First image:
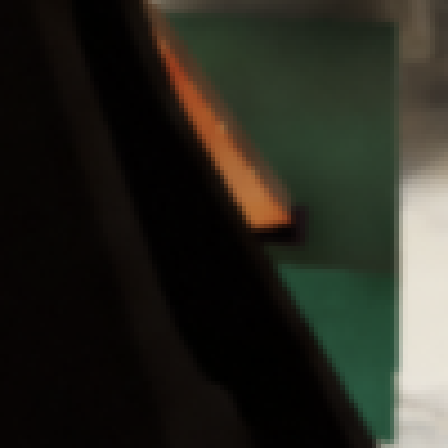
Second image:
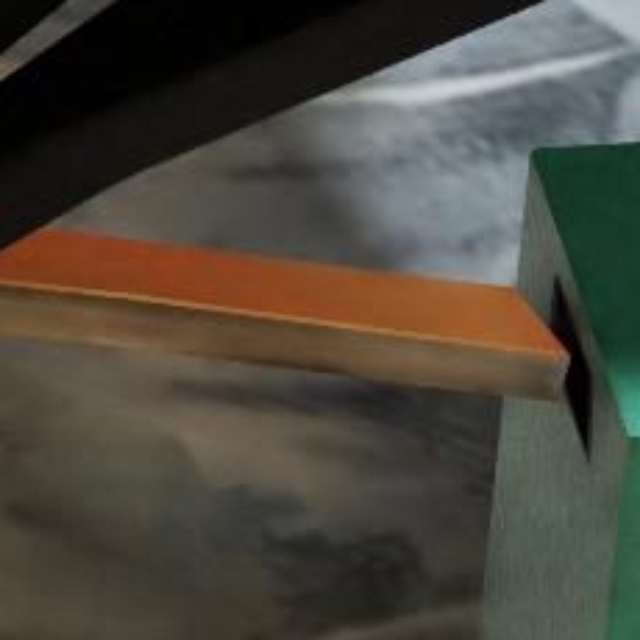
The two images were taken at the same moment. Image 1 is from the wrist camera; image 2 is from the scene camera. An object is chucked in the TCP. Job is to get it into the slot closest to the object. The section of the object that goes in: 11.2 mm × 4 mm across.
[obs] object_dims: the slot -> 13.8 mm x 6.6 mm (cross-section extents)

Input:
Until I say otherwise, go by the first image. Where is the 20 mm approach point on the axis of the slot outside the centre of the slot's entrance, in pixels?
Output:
(240, 102)

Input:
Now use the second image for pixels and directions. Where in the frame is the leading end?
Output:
(536, 343)

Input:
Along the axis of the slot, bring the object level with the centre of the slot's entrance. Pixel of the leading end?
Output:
(572, 341)

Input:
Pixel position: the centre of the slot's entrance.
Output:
(572, 368)

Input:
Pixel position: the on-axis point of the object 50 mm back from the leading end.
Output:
(57, 287)

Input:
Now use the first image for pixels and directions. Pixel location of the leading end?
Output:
(250, 215)

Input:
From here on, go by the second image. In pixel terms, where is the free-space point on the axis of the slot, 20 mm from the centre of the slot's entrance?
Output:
(340, 384)

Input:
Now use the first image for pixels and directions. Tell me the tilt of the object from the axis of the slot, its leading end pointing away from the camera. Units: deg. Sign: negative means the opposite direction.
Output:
23

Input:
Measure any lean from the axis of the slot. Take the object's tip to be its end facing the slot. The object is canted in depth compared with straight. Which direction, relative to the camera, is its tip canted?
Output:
Away from the camera

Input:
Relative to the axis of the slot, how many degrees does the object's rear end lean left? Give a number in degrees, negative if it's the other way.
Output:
18

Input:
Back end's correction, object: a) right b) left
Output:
a

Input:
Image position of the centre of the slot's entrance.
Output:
(243, 221)

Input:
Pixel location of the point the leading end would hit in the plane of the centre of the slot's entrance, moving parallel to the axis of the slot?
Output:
(250, 232)

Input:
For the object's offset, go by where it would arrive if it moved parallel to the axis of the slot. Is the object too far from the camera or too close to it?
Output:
Too close to the camera, by 2 mm.
